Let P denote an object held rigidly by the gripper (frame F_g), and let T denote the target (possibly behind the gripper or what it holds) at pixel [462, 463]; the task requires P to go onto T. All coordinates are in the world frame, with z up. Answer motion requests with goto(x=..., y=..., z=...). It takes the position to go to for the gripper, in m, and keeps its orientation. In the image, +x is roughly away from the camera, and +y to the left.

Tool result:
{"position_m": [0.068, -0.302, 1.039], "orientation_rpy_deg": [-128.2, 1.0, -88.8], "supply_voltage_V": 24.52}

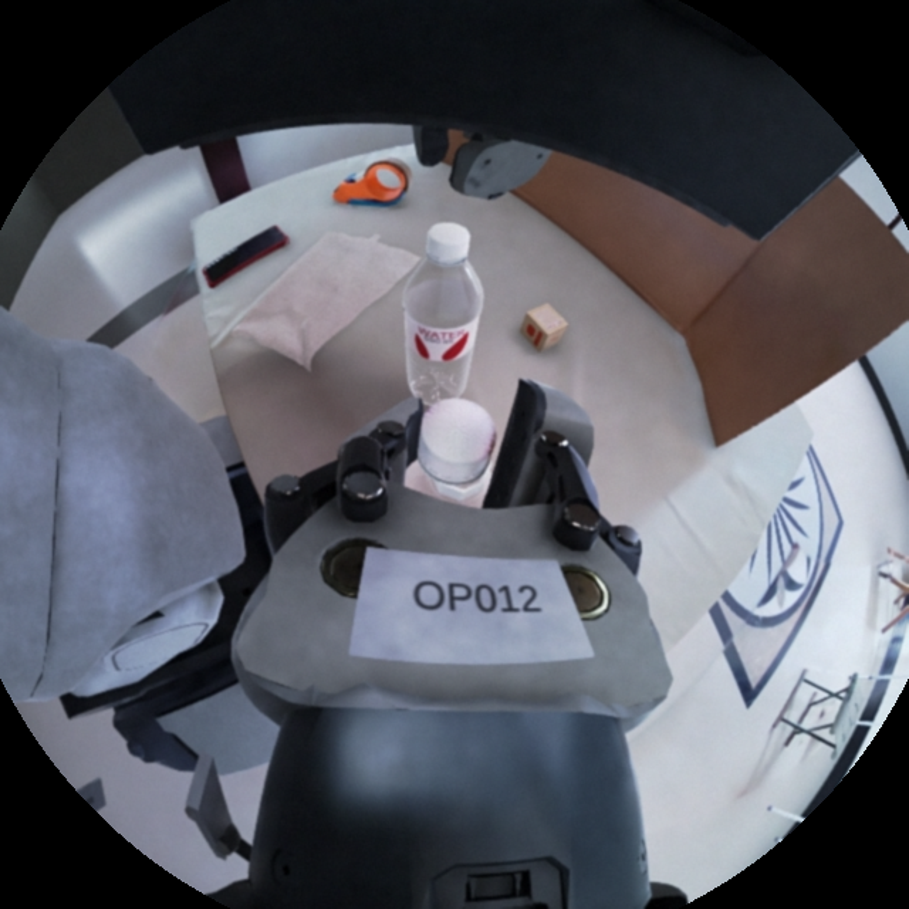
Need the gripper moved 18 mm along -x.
goto(x=0.050, y=-0.302, z=1.039)
